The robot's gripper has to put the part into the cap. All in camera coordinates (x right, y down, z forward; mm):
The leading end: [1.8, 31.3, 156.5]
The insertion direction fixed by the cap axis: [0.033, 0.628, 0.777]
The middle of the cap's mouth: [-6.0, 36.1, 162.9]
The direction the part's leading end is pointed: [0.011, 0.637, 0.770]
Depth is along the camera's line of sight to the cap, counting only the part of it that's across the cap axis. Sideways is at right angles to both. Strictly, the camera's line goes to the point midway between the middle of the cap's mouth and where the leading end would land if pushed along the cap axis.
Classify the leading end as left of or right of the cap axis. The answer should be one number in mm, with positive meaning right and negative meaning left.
8.0
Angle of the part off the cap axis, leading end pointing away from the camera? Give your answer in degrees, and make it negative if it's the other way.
-1
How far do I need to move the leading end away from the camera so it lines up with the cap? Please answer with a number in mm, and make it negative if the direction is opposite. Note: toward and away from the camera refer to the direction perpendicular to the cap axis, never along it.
1.0
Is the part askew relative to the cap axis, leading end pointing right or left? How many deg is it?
left, 1 degree
